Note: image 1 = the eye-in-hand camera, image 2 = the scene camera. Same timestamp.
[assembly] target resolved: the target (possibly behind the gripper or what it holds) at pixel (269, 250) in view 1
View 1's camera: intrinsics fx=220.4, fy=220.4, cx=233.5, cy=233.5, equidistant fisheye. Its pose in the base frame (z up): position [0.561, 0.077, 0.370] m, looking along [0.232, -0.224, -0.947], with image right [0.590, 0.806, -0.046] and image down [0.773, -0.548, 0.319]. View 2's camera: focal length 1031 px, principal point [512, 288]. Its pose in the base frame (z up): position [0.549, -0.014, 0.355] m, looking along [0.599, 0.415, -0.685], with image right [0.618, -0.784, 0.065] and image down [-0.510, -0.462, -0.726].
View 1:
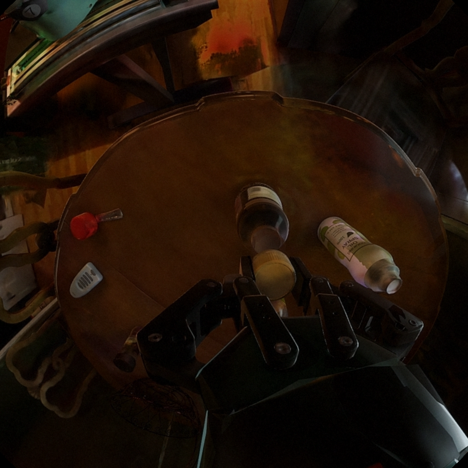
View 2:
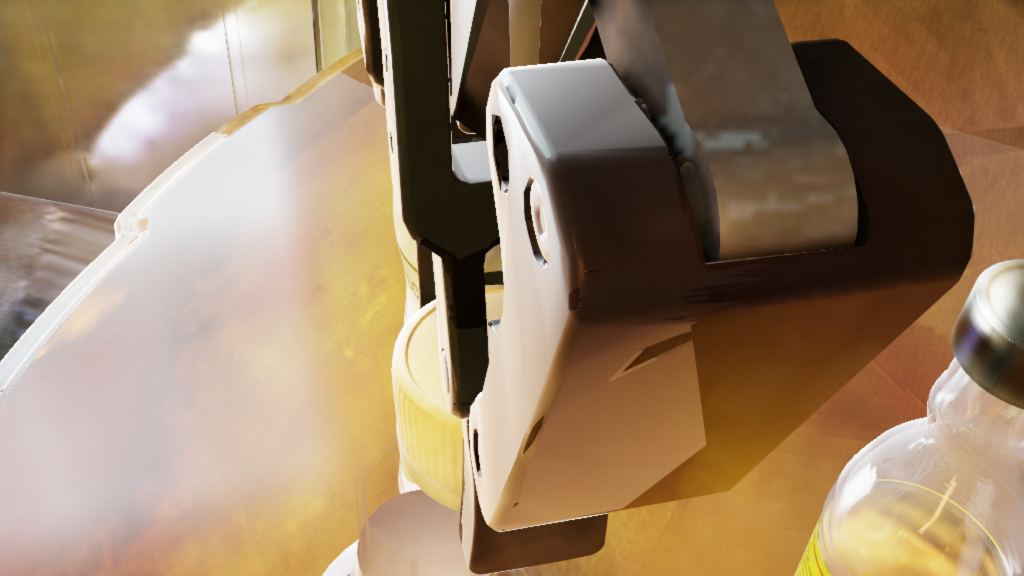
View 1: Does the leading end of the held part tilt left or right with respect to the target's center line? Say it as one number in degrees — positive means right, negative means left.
-3

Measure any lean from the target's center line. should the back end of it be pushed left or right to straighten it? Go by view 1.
left
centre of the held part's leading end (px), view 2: [500, 435]
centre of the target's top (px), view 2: [434, 490]
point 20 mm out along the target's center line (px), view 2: [436, 415]
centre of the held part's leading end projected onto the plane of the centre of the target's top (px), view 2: [496, 480]

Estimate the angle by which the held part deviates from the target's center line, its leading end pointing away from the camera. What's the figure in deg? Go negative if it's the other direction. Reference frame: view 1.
+2

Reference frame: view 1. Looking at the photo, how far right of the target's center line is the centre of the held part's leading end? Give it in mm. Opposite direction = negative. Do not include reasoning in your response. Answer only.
-3.2

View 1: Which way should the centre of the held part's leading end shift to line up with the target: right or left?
right
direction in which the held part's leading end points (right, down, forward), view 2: [0.00, 0.75, 0.66]
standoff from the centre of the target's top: 12.3 mm

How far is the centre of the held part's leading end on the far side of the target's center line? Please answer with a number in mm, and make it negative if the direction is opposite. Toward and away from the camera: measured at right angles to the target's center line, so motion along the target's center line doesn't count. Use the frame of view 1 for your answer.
+10.5

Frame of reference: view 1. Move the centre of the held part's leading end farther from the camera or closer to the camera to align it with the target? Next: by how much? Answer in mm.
closer, 10.5 mm
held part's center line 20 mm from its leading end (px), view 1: [274, 282]
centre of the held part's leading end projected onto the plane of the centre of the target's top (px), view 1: [268, 262]
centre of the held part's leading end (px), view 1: [269, 270]

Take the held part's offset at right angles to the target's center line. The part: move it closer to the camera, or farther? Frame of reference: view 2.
Closer

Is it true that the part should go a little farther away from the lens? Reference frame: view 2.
No

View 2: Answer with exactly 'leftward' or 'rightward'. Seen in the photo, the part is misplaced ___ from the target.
rightward

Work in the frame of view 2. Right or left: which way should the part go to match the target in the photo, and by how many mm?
Left, 10.6 mm

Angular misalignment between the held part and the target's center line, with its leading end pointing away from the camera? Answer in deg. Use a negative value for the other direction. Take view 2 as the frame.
-2

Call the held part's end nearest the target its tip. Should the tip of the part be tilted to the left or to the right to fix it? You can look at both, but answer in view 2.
The tip should be tilted to the left.

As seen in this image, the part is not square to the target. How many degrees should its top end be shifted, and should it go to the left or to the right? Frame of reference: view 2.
4 degrees, to the right
